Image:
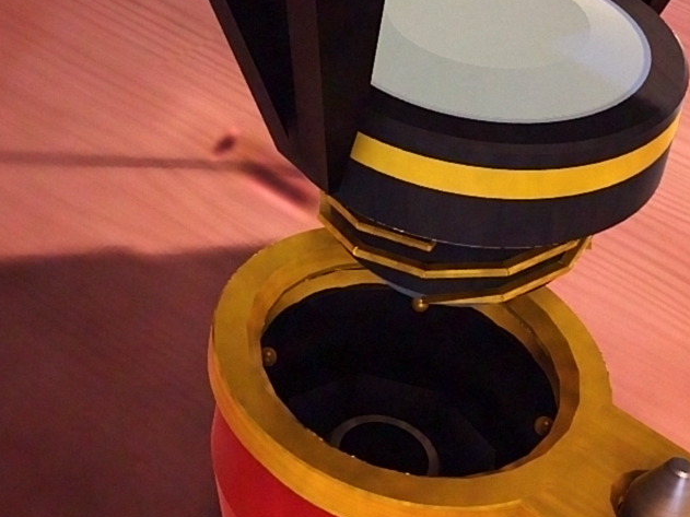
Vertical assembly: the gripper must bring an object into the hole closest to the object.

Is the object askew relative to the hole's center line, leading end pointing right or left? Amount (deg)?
Right, 5°

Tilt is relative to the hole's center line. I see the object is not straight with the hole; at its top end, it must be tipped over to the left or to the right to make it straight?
It must be tipped to the right.

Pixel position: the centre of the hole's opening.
[414, 347]

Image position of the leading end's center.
[449, 243]

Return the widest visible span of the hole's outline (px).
333 px

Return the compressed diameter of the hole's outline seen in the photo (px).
217 px

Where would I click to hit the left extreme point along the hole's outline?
[257, 299]

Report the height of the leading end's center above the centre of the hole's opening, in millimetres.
4.4 mm

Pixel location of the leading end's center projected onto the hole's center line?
[422, 323]

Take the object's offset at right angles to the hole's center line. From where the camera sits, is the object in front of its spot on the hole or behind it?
behind

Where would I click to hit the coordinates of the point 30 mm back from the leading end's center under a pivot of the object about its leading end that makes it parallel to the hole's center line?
[501, 63]

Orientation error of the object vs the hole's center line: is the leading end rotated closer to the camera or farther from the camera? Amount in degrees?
Farther, 3°

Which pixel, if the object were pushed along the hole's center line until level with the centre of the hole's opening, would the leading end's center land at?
[442, 266]
